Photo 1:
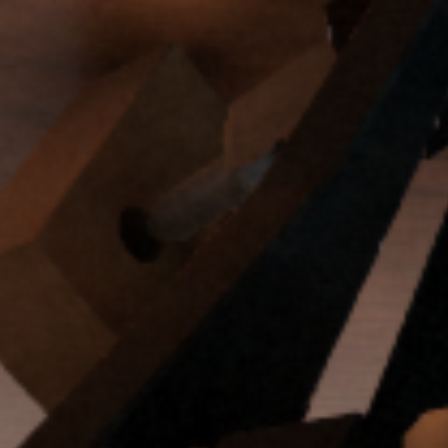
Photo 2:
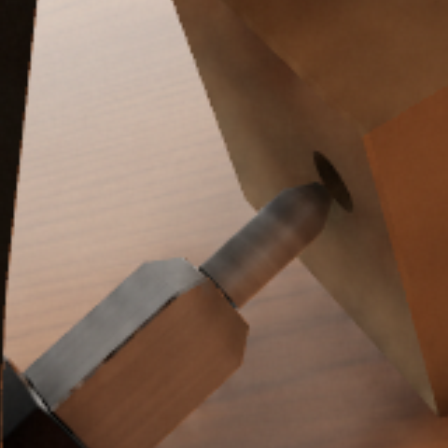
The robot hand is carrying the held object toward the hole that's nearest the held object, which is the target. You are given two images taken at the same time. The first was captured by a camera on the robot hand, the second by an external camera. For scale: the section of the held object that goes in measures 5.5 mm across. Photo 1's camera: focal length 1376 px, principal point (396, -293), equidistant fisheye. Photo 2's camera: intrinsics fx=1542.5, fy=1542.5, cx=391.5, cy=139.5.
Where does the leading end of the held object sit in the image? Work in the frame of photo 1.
(153, 231)
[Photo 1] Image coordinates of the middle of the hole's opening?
(140, 234)
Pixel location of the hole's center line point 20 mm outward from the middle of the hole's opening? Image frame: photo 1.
(277, 177)
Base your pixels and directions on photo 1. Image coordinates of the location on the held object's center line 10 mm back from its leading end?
(218, 188)
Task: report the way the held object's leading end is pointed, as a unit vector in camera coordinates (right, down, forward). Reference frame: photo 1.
[-0.77, 0.61, 0.18]
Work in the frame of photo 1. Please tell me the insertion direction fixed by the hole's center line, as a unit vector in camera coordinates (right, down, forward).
[-0.80, 0.49, 0.34]
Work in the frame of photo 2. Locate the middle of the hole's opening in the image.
(333, 182)
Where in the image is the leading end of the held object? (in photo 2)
(326, 189)
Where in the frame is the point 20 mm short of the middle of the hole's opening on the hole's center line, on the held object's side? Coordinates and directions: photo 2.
(149, 294)
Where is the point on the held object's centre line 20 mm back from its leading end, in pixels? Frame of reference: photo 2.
(168, 335)
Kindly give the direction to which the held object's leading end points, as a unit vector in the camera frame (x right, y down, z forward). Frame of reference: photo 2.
[0.72, -0.66, 0.21]
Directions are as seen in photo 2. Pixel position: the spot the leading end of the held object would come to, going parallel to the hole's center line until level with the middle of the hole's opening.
(331, 186)
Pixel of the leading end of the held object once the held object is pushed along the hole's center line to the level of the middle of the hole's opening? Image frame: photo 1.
(149, 232)
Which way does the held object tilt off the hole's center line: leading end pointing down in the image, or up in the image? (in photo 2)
up
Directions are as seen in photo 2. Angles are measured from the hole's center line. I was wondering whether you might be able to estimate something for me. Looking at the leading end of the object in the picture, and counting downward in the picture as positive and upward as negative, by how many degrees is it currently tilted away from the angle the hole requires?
-11°
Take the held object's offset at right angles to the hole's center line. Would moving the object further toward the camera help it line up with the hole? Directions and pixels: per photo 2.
Yes
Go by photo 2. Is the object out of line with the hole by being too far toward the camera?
No
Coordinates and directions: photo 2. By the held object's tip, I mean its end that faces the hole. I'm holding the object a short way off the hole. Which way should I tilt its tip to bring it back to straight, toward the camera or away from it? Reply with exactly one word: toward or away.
away
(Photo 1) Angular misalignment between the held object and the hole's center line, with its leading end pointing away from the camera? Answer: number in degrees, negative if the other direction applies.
-7
